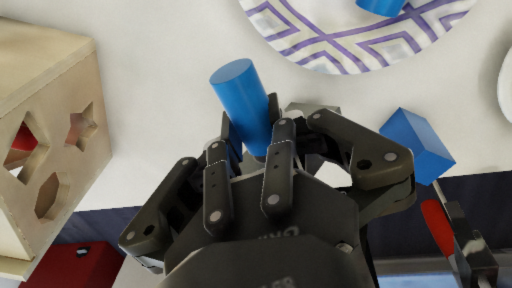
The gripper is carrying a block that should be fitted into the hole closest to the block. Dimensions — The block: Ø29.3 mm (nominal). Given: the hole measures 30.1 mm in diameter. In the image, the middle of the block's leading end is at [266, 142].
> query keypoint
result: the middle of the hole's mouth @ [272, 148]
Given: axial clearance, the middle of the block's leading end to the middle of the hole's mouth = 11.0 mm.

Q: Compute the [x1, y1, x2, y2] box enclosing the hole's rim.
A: [254, 135, 291, 162]

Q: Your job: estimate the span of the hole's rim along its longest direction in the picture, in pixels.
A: 39 px

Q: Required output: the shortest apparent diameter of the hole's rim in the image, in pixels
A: 24 px

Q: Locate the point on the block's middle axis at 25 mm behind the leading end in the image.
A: [252, 115]

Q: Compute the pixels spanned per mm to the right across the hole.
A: 1.3

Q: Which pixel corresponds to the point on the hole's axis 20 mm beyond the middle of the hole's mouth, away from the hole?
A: [262, 128]

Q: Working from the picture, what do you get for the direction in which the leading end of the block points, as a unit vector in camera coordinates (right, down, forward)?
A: [0.39, 0.73, 0.57]

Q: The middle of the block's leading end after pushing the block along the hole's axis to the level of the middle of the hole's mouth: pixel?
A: [271, 153]

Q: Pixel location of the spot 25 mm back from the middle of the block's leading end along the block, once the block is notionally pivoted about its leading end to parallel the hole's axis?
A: [252, 115]

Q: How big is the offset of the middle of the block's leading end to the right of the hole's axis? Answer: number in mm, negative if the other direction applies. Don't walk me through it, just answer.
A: -2

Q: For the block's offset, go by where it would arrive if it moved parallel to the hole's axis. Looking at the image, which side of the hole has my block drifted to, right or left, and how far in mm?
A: Left, 2 mm

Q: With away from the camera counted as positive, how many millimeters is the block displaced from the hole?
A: -5 mm

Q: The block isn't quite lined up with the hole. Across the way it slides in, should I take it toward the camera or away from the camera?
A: away
